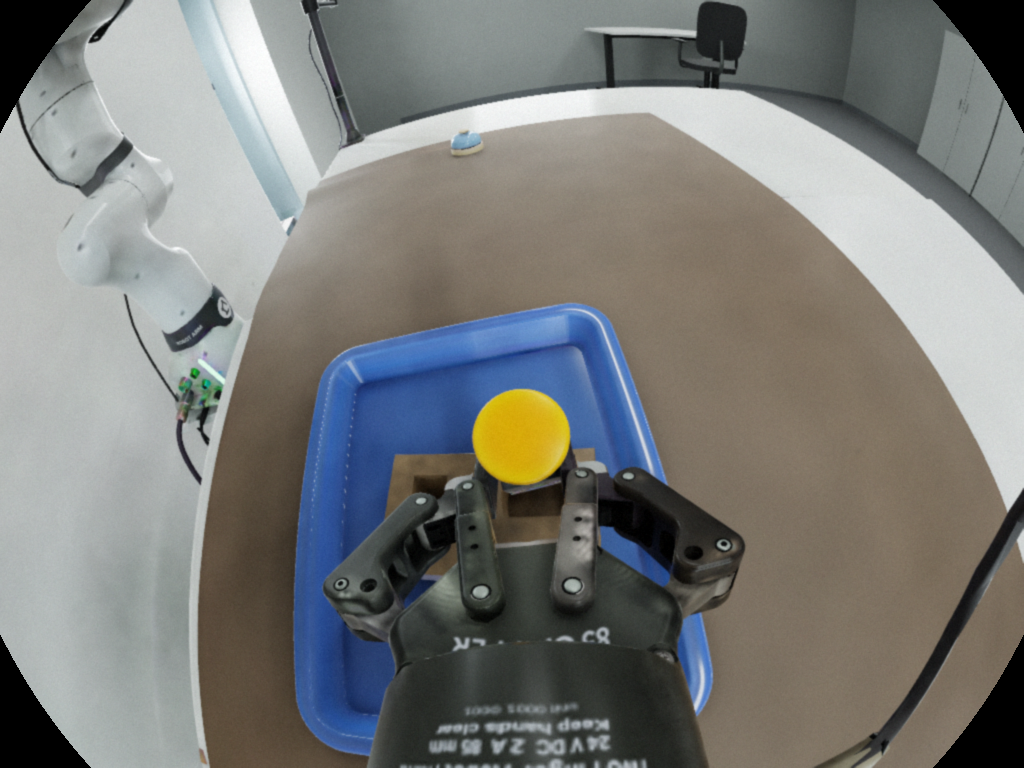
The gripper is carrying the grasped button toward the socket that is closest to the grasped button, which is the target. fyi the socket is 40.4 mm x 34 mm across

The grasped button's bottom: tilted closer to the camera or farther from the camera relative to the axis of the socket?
farther
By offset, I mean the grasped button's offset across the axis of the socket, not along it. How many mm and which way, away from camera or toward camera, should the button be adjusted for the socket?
5.0 mm toward the camera.
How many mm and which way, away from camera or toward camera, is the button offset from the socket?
5.0 mm away from the camera.
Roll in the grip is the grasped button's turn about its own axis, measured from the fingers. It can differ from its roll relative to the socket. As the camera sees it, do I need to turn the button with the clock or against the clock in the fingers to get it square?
with
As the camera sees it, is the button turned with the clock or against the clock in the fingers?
against
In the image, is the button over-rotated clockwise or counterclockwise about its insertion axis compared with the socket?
counterclockwise
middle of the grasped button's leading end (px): (533, 464)
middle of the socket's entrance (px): (533, 490)
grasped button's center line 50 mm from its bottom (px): (526, 448)
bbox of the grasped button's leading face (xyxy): [498, 434, 569, 495]
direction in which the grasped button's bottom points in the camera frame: [0.12, 0.35, 0.93]
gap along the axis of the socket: 0.0275 m
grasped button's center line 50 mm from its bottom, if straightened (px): (522, 421)
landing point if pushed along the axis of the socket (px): (537, 481)
